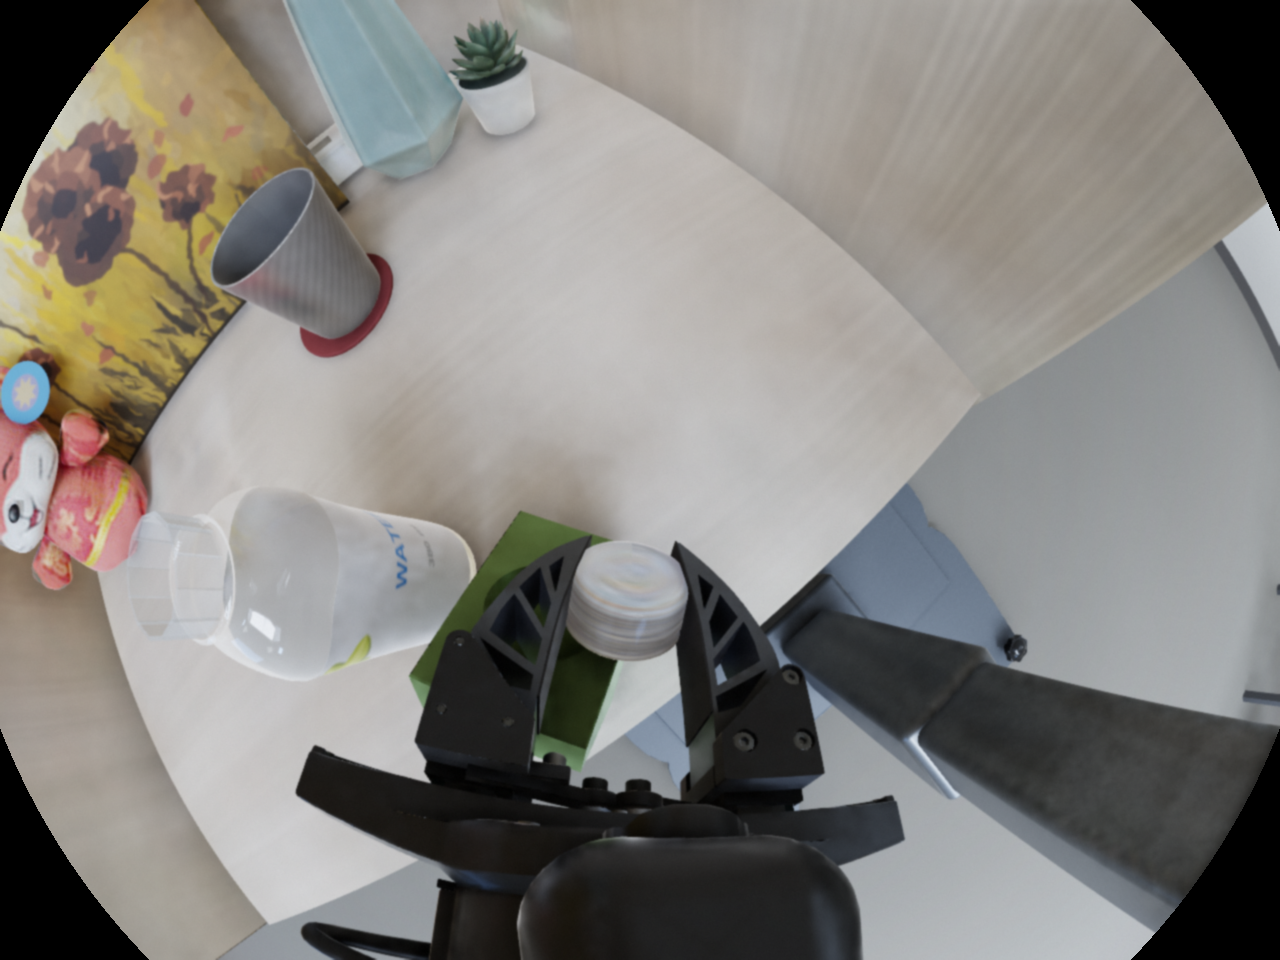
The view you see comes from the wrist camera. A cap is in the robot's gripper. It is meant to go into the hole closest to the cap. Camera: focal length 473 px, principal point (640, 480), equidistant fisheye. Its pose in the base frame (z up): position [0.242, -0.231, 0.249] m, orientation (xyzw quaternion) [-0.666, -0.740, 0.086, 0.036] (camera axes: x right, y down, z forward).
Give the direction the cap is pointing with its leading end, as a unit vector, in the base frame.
[0.83, -0.11, -0.55]

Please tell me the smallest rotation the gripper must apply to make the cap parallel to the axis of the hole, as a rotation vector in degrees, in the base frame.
[0, 12, -2]

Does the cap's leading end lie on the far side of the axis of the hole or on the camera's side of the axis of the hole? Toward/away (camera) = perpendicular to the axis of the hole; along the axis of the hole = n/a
Camera's side

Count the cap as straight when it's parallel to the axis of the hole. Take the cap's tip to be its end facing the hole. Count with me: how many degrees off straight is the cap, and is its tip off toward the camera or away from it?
12 degrees, toward the camera.

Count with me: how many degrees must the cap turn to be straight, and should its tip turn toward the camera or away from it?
12 degrees, away from the camera.

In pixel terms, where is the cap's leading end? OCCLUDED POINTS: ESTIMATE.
(623, 619)

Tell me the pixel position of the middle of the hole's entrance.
(543, 609)

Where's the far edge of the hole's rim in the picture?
(552, 566)

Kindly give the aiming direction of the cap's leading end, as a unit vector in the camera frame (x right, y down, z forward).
[-0.17, 0.90, 0.41]

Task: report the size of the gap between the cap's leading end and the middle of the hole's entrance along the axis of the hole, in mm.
10.9

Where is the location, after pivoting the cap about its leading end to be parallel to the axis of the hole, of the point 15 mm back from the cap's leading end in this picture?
(629, 592)

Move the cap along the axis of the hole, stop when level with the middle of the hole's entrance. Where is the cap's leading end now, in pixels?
(618, 636)
